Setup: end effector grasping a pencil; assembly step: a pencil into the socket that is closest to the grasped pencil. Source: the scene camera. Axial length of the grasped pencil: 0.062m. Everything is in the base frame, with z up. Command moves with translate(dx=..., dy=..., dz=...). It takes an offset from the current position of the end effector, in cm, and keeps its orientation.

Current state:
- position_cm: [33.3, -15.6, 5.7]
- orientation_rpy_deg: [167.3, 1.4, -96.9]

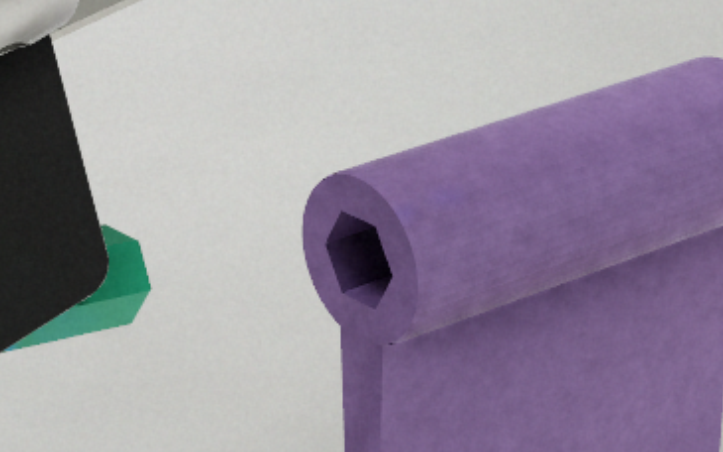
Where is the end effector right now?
[33.3, -15.6, 5.7]

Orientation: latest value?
[167.3, 1.4, -96.9]

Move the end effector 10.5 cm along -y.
translate(dx=0.0, dy=-10.5, dz=0.0)
